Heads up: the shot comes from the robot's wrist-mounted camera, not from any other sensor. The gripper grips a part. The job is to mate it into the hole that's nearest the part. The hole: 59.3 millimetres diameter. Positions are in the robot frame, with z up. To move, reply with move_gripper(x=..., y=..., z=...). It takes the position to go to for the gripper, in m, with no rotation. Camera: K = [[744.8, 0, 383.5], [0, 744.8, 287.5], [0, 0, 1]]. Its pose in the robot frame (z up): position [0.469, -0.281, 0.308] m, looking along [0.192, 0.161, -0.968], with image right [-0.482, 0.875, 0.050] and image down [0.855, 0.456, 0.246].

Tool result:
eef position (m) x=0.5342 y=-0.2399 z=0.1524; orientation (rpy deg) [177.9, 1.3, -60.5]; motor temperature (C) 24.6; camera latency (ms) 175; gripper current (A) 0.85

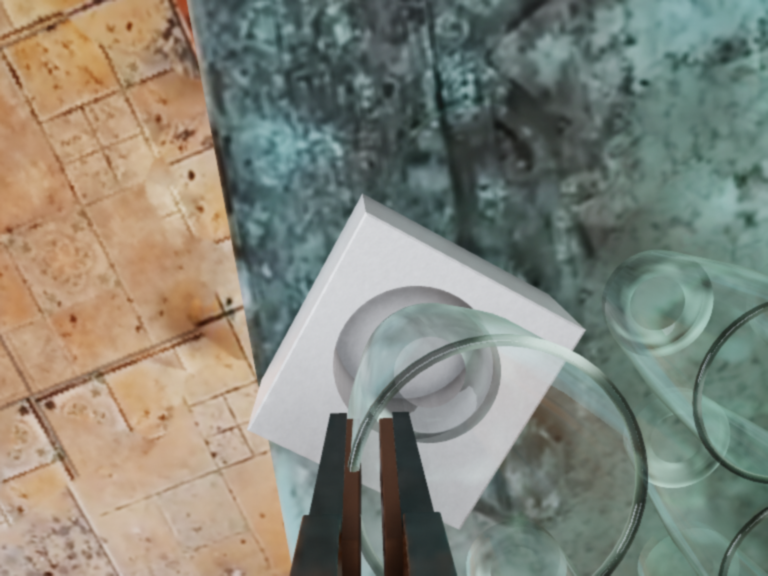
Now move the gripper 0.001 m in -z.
move_gripper(x=0.5342, y=-0.2399, z=0.1514)
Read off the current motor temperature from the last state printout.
24.6 C
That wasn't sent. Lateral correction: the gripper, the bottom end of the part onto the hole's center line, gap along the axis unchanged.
move_gripper(x=0.5403, y=-0.2396, z=0.1524)
